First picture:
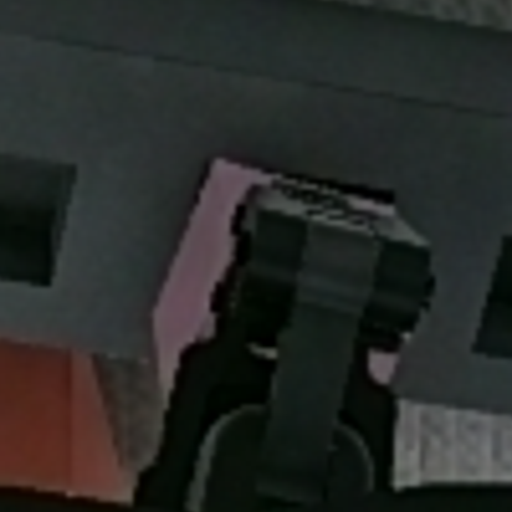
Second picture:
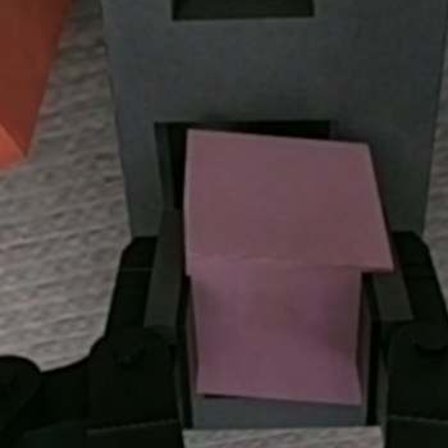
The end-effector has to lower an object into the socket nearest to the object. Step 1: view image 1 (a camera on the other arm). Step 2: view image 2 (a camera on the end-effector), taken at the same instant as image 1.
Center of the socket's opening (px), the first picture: (278, 261)
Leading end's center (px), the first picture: (272, 261)
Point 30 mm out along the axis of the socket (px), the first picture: (292, 349)
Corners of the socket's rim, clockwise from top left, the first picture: (202, 159), (396, 191), (351, 359), (161, 330)
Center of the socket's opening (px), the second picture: (249, 192)
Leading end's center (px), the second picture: (270, 206)
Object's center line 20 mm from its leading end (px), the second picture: (272, 275)
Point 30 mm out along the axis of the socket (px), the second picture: (250, 295)
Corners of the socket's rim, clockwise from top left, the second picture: (153, 122), (340, 117), (334, 255), (168, 259)
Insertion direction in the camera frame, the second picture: [-0.01, -0.63, 0.78]
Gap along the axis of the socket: 8.0 mm
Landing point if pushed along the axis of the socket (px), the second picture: (269, 182)
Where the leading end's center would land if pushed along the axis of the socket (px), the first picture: (269, 239)

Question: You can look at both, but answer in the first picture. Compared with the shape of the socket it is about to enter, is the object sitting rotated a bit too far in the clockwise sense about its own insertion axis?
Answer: Yes

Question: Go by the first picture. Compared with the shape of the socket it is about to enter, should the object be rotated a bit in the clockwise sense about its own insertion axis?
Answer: No

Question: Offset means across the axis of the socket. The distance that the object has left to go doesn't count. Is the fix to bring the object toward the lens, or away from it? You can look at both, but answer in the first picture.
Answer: Away from the lens, 5.0 mm.

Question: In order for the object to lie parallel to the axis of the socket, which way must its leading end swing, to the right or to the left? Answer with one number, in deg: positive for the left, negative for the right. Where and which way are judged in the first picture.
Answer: 1

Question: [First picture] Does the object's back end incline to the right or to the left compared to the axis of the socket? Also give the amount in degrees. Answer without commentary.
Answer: 1° left
